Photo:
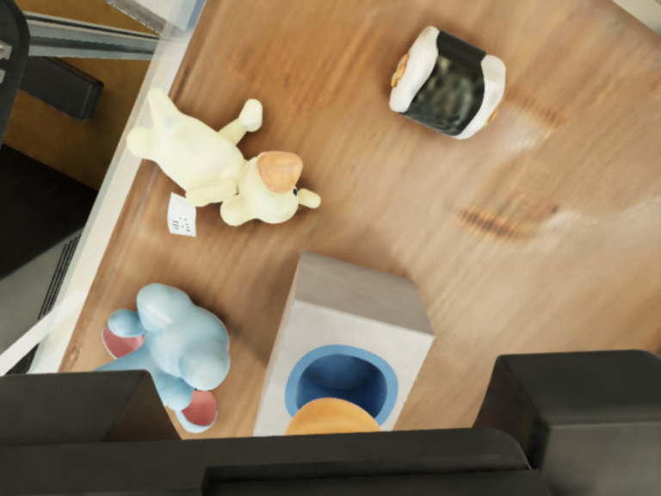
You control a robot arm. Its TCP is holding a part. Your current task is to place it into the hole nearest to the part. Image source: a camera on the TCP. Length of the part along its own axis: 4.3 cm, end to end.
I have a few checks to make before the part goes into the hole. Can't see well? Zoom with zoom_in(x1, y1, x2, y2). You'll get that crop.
zoom_in(220, 286, 430, 496)
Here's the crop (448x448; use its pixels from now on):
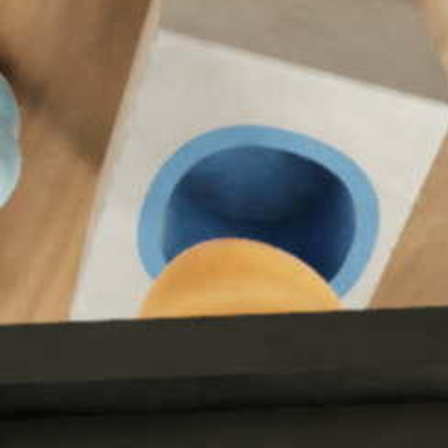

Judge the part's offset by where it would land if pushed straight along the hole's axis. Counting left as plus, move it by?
-3.8 mm

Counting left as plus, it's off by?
3.8 mm

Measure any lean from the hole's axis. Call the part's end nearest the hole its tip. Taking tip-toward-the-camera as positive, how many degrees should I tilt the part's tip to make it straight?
13 degrees

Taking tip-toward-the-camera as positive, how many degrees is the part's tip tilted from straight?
-13 degrees

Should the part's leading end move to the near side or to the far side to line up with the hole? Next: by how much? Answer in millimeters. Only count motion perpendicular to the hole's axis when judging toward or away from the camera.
Far side, 0.3 mm
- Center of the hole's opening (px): (257, 229)
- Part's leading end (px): (238, 335)
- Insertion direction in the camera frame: [0.00, -0.38, 0.92]
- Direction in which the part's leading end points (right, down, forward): [0.00, -0.16, 0.99]
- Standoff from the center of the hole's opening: 27.0 mm
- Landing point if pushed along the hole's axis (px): (238, 228)
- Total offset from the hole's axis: 3.8 mm
